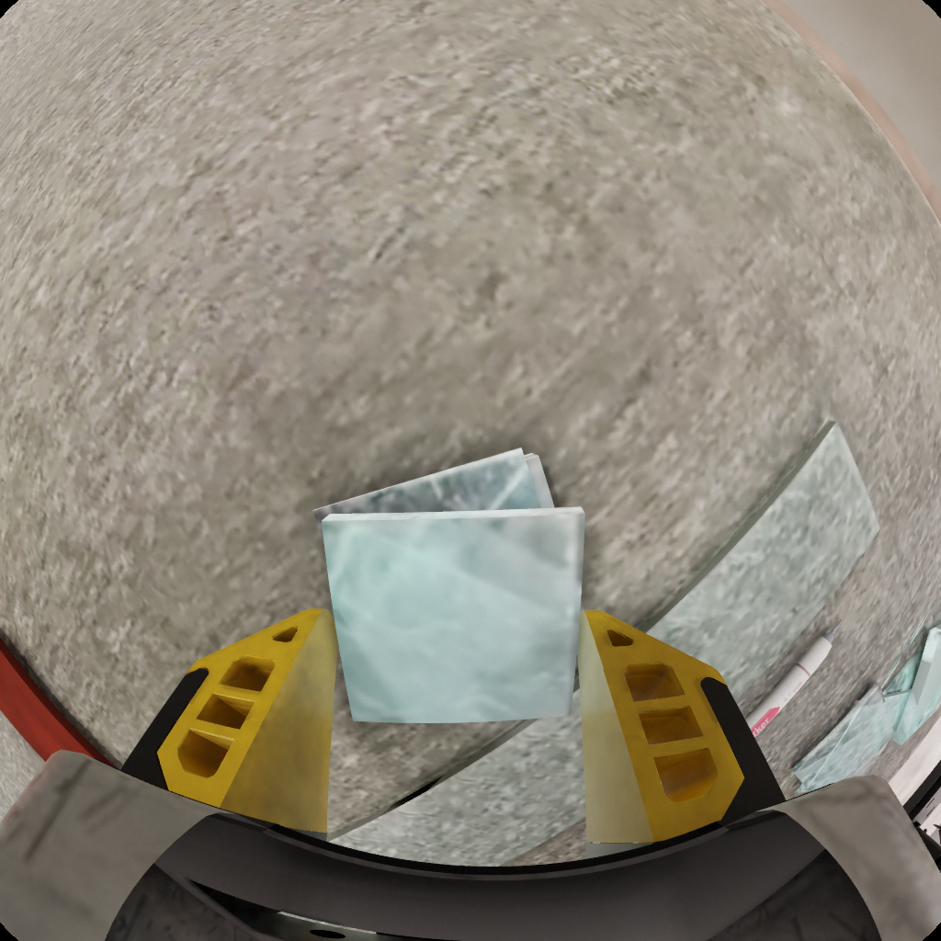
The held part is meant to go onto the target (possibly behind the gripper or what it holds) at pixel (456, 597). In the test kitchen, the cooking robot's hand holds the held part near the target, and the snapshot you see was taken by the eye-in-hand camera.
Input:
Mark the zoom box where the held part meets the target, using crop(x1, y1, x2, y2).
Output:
crop(80, 320, 630, 870)
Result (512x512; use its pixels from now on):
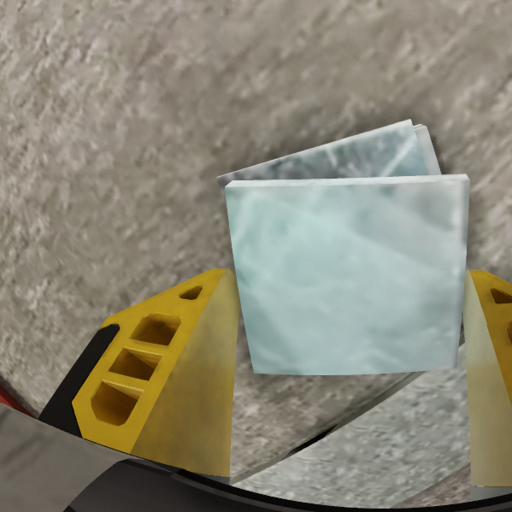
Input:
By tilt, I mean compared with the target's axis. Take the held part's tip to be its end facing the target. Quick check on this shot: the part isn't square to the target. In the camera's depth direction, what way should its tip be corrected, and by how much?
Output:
Away from the camera, 5°
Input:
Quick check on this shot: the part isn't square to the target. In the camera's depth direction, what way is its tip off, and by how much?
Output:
Toward the camera, 5°
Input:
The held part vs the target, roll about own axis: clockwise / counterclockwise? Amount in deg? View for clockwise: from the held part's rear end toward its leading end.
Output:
15 degrees clockwise
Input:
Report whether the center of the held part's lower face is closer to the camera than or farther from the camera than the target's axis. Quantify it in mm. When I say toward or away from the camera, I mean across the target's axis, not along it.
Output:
3.7 mm farther
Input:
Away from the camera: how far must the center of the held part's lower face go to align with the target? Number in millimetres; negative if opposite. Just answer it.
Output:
-3.7
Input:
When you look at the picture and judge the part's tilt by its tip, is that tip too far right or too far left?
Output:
The tip is too far right.
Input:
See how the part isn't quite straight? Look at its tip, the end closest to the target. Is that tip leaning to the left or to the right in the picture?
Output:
Right
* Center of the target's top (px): [350, 258]
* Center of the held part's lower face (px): [349, 284]
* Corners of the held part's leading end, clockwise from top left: [228, 178], [466, 174], [453, 364], [258, 360]
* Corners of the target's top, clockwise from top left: [214, 177], [418, 114], [472, 321], [293, 372]
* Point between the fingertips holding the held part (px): [346, 281]
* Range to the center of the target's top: 13.4 cm
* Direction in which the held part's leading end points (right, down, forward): [0.05, -0.20, 0.98]
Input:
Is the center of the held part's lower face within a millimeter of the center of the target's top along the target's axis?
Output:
No
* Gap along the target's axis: 11.7 mm
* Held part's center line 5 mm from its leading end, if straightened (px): [349, 292]
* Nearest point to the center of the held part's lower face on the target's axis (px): [351, 273]
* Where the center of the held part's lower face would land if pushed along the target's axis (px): [348, 269]
